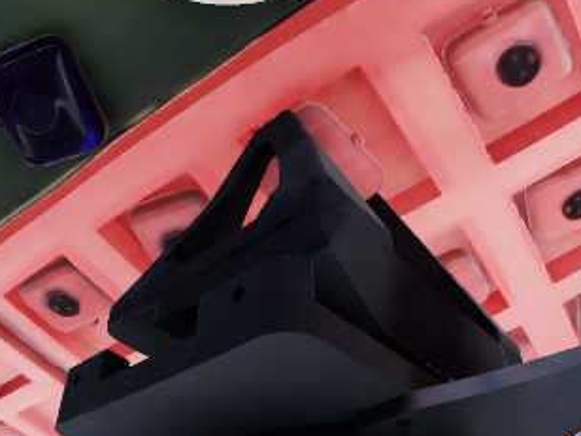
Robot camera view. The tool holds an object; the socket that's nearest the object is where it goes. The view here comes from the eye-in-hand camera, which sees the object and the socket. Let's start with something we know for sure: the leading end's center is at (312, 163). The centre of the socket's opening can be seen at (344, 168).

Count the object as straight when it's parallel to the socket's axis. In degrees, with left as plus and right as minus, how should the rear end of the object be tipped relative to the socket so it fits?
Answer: +3.3°
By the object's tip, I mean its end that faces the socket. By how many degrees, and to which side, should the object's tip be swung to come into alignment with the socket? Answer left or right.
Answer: 3.3 degrees, right
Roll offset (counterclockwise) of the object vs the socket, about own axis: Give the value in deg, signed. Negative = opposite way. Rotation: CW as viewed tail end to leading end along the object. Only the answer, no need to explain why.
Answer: 6.7
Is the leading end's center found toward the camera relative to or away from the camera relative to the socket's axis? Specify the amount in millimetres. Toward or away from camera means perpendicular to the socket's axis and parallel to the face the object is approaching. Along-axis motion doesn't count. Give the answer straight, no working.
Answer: 6.2 mm toward
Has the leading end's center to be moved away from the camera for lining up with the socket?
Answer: Yes
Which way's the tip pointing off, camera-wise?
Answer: Toward the camera.
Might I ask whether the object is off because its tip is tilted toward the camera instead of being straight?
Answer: Yes
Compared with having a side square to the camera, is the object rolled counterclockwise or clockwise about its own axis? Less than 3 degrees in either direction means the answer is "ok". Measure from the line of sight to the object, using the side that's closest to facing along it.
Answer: Counterclockwise
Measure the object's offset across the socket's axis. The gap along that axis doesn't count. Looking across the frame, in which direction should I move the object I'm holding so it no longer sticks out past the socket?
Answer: To the right.
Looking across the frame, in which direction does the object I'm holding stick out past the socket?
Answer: To the left.
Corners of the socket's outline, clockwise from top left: (234, 139), (359, 63), (442, 194), (331, 253)
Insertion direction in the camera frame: [-0.06, -0.52, 0.85]
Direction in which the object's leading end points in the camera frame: [-0.13, -0.56, 0.82]
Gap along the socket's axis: 3.9 mm
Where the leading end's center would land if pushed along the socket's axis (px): (311, 157)
